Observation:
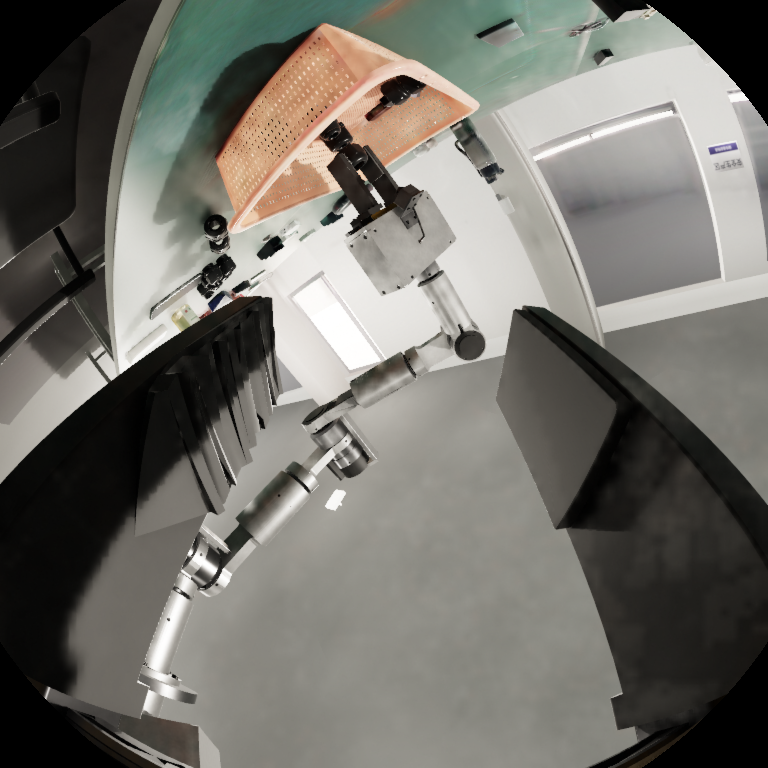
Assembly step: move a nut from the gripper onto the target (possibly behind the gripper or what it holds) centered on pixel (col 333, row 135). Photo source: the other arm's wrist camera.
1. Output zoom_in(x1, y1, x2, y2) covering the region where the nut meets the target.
zoom_in(300, 110, 400, 210)
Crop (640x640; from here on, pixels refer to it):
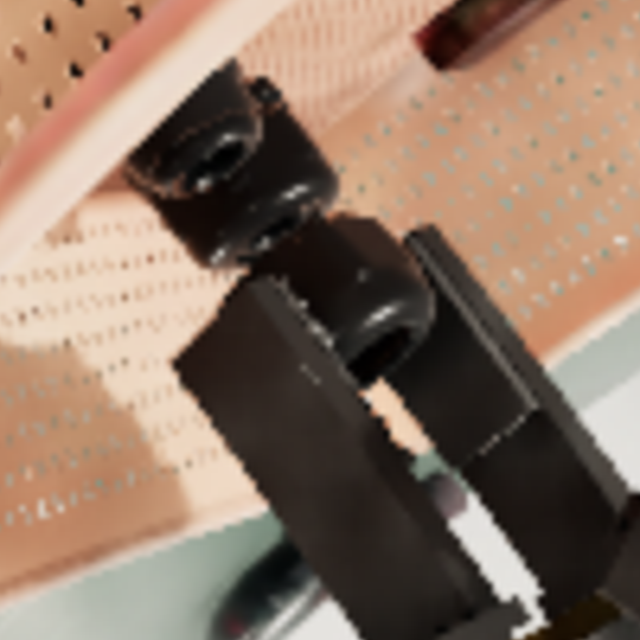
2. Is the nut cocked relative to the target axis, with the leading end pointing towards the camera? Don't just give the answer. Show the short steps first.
If it were straight, the nut would be seen about 75° from end-on
It's seen about 70° from end-on
Its tail end leans 75 - 70 = 5° towards the camera, so its leading end points away from the camera
=> no
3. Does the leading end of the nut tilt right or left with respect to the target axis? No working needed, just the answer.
left
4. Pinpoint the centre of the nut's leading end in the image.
(285, 276)
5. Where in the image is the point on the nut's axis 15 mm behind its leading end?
(334, 325)
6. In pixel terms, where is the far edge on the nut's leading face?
(304, 299)
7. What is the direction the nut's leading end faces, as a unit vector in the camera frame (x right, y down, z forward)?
[-0.64, -0.72, -0.27]
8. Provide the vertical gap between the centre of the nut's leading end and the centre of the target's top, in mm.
28.1
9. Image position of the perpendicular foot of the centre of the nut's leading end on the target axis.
(294, 267)
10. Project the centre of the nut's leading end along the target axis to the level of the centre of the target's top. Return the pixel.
(207, 175)
